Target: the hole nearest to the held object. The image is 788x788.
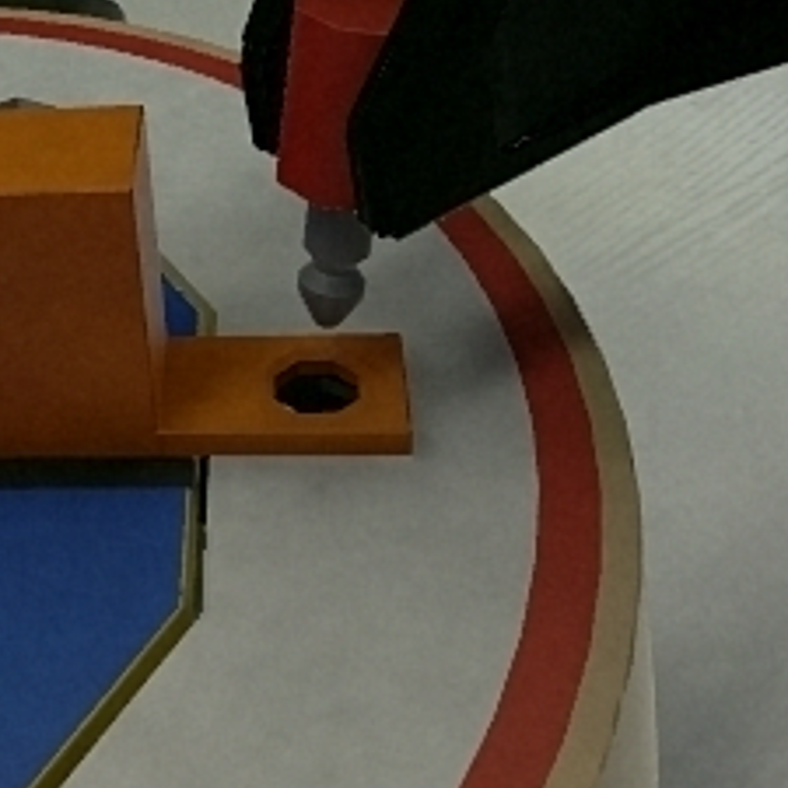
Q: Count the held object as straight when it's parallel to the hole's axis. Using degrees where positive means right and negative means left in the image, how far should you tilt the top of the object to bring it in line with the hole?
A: -8°
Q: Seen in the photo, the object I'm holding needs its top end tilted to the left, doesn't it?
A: Yes
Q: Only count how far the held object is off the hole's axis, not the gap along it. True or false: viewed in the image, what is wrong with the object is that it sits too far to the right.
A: True
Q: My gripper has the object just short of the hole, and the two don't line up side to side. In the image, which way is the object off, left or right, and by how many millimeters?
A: Right, 1.1 mm
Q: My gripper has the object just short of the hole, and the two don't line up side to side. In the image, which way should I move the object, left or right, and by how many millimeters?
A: Left, 1.1 mm
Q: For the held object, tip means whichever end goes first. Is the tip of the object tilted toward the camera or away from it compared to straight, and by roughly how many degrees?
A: Toward the camera, 3°
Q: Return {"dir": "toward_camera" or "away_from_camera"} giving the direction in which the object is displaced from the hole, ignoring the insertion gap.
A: {"dir": "away_from_camera"}
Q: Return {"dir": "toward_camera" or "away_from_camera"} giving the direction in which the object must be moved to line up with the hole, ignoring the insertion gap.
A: {"dir": "toward_camera"}
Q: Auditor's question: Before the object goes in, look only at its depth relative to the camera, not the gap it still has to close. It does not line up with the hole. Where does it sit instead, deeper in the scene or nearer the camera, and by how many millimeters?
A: Deeper in the scene, 2.6 mm
